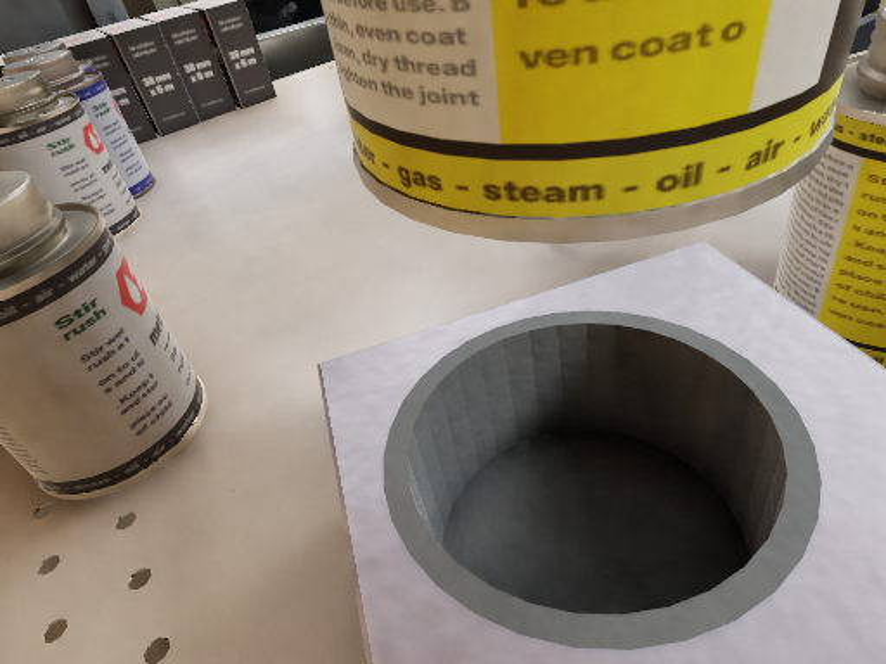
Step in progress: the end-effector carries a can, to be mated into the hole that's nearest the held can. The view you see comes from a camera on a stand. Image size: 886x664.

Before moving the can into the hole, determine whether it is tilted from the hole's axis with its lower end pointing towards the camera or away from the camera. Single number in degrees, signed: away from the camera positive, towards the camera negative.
2
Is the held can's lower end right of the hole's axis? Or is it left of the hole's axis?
Right
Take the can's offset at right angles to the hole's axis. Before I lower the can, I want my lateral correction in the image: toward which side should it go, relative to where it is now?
The left.
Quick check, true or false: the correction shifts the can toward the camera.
True
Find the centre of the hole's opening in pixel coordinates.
(582,435)
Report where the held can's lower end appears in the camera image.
(573,123)
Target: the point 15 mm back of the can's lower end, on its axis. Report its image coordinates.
(574,11)
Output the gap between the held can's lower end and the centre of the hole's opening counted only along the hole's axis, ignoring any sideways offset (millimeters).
60.1 mm
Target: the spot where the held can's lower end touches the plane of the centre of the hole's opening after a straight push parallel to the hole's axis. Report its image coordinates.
(584,404)
